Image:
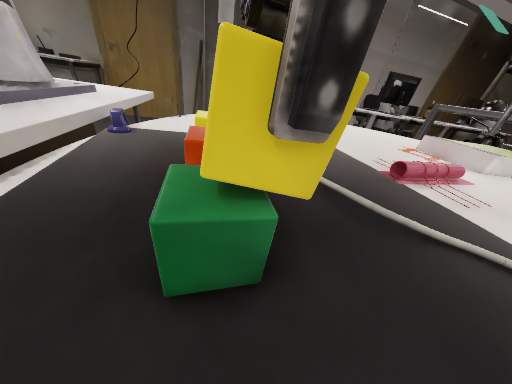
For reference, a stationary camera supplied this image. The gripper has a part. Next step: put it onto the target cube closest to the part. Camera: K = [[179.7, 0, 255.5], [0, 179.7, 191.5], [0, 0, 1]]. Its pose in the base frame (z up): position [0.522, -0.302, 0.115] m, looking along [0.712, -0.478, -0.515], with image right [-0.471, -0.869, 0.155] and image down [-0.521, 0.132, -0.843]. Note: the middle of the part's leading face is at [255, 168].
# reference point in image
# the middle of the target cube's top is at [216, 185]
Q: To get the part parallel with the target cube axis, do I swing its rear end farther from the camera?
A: No

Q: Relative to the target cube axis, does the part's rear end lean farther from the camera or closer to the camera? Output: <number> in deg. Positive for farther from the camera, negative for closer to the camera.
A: 2

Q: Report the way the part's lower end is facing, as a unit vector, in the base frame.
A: [0.01, 0.11, -0.99]

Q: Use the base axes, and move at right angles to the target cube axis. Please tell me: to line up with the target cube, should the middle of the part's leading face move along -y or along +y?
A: +y

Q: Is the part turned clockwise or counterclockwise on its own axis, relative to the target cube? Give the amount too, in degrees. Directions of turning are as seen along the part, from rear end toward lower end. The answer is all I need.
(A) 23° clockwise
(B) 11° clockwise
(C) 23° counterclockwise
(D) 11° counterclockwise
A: B

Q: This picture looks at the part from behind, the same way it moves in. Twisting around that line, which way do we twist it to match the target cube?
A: Counterclockwise.

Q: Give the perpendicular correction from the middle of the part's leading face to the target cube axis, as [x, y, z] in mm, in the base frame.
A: [-2.8, 22.2, 0.0]

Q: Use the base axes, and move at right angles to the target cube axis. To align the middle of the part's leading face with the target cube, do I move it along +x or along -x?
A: -x

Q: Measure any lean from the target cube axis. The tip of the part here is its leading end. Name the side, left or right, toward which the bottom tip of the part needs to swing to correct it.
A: right

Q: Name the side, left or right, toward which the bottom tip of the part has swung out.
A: left

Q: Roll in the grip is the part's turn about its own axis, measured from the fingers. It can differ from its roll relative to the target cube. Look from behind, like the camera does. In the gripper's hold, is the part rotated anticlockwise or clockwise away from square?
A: It's rotated clockwise by 11 degrees.

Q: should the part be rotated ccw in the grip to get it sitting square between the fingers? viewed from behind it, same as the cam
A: yes

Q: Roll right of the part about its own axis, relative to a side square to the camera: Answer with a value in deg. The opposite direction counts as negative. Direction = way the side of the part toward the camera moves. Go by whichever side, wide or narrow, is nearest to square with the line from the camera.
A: 9

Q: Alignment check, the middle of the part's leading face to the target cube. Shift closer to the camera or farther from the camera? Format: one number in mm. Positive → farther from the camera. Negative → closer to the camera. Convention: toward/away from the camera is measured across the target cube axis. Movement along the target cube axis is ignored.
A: -12.3

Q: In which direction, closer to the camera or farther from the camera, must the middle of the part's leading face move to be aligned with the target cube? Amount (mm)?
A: 12.3 mm closer

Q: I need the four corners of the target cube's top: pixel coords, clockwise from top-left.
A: [169, 162], [253, 166], [280, 216], [146, 221]

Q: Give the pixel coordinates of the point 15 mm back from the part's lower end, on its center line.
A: [262, 141]

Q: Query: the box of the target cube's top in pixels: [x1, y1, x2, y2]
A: [146, 162, 280, 221]

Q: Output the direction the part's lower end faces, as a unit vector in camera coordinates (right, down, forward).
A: [-0.26, 0.85, 0.47]

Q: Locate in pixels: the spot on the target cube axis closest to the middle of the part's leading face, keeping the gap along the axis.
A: [217, 174]

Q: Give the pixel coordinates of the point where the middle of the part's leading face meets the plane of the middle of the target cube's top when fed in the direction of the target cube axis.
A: [253, 178]
